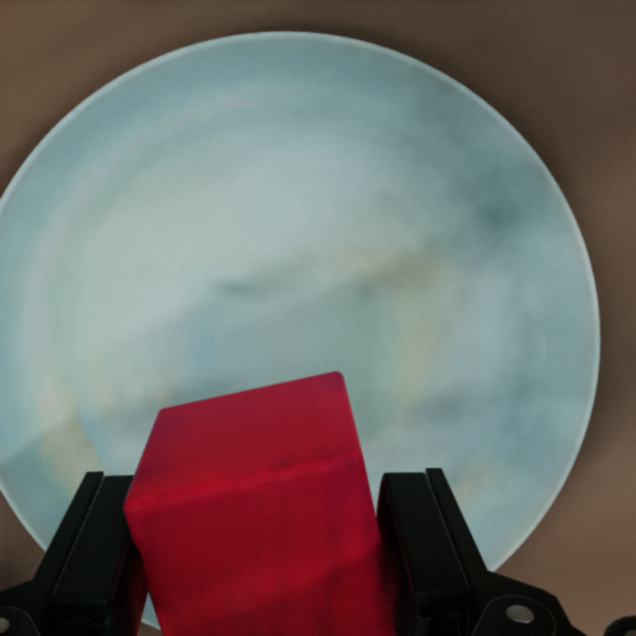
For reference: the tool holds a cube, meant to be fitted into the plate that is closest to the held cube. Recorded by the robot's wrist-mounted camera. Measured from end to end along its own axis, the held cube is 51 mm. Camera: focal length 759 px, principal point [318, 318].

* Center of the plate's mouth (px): [291, 366]
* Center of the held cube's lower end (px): [269, 470]
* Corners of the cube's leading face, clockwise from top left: [157, 407], [341, 367], [375, 528], [203, 565]
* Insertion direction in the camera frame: [-0.07, -0.18, 0.98]
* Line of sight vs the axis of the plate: 14 degrees
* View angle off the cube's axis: 27 degrees
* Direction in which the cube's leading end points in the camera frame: [-0.05, -0.27, 0.96]
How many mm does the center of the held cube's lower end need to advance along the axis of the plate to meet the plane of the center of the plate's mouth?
Unclear when looking along the axis: probably 5 to 28 mm. A look from the side would help.
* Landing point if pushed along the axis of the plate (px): [269, 448]
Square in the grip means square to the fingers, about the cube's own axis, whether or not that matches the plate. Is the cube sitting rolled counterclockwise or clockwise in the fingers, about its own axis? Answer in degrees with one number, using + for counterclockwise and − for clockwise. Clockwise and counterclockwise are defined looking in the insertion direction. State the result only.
13
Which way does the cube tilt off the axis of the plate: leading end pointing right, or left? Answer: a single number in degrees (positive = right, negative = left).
1
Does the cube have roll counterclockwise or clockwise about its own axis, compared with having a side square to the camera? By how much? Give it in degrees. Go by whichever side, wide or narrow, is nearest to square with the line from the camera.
Counterclockwise, 14 degrees
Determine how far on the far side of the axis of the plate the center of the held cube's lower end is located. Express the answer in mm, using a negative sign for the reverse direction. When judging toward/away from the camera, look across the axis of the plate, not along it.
24.2
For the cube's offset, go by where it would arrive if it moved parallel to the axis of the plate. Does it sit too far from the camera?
Yes.
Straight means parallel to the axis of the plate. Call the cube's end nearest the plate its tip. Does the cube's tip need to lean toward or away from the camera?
It needs to lean away from the camera.
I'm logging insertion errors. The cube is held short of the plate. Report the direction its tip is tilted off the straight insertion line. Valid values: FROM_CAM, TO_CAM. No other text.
TO_CAM
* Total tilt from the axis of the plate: 5 degrees
